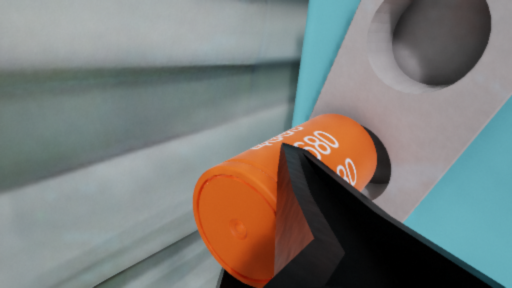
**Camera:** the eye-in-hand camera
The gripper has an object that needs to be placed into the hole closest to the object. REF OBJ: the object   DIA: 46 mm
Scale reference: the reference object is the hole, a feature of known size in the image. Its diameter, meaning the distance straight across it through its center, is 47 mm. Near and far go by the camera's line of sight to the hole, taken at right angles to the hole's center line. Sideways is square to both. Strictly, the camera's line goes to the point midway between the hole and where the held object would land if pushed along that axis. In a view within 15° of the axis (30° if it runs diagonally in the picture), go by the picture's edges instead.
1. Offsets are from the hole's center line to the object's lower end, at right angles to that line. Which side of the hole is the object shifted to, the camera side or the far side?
The far side, 1.7 mm.
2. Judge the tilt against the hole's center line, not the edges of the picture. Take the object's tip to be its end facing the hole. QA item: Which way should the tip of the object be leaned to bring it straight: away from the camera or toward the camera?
The tip should be leaned 5° toward the camera.
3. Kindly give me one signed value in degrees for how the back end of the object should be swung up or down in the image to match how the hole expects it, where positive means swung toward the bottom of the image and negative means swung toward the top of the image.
-5°
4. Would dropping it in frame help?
Yes
